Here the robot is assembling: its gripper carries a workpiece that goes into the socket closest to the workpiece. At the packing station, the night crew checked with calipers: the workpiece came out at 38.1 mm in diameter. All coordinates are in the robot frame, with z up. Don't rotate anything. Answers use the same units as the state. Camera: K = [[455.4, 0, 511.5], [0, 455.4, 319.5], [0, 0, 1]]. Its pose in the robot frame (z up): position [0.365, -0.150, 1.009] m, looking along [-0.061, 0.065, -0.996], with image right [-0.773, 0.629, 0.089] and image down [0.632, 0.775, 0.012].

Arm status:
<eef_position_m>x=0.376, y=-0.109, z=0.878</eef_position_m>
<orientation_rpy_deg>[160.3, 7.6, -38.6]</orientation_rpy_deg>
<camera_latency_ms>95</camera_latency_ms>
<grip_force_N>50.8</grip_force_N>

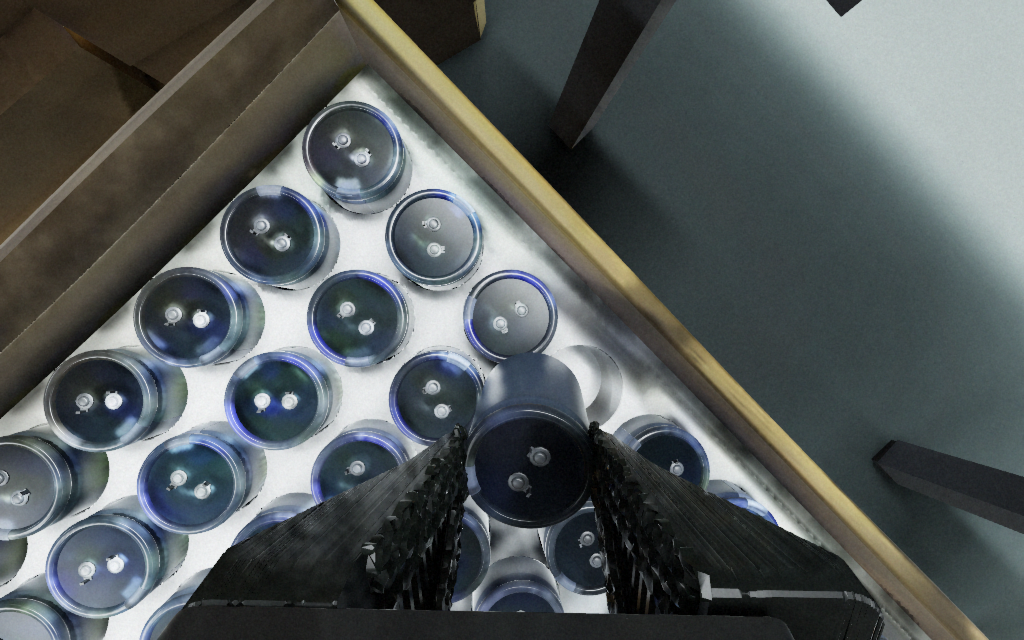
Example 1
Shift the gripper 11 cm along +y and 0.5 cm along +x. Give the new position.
x=0.381, y=0.001, z=0.878
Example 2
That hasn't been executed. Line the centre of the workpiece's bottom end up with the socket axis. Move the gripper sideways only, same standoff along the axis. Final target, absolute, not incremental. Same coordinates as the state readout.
x=0.357, y=-0.092, z=0.878
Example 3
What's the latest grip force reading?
50.8 N
